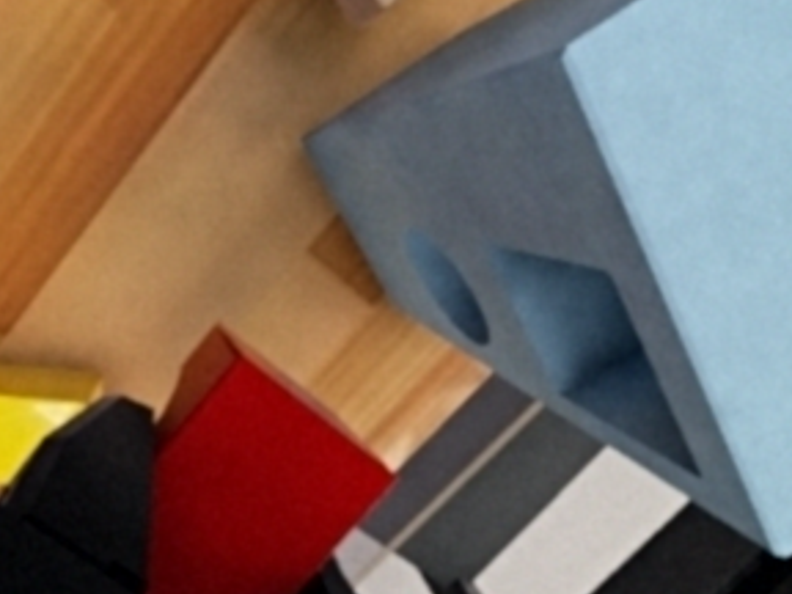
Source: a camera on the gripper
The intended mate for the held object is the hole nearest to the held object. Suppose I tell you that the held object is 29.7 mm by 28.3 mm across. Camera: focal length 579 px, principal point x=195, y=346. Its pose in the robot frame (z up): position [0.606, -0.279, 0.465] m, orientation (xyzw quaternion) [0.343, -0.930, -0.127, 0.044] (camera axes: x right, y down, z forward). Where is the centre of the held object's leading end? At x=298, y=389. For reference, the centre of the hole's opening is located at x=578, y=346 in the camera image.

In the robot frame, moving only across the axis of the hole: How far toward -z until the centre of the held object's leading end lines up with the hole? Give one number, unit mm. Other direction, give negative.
-5.6
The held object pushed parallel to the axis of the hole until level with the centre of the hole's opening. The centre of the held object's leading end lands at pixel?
x=516, y=260
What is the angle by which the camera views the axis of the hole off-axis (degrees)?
70
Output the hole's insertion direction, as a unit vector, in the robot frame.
[-0.28, -0.96, 0.00]
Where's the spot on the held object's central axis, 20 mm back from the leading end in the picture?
x=219, y=483
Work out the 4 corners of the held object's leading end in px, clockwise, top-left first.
x=217, y=319, x=338, y=415, x=402, y=479, x=241, y=353
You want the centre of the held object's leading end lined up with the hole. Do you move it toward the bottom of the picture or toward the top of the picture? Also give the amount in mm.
15.2 mm down
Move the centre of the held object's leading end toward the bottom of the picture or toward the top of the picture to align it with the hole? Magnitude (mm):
15.2 mm down
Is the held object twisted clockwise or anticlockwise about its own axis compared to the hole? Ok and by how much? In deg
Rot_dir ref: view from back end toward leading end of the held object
1° anticlockwise
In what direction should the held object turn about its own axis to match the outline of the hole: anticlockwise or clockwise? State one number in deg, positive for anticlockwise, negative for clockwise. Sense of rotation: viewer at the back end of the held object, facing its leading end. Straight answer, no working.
-1
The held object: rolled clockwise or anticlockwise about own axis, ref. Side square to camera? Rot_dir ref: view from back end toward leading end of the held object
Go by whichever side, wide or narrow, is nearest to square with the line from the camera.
Clockwise
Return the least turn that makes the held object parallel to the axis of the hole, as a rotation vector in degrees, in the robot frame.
[-6, 2, -18]
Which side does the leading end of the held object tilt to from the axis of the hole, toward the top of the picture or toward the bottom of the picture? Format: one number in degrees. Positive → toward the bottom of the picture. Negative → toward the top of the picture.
-19
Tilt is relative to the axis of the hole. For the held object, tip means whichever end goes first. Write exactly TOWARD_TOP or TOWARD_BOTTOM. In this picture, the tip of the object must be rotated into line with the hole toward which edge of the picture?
TOWARD_BOTTOM
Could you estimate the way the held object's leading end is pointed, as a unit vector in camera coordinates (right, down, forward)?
[0.63, -0.77, -0.11]
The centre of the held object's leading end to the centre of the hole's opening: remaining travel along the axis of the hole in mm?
38.0 mm
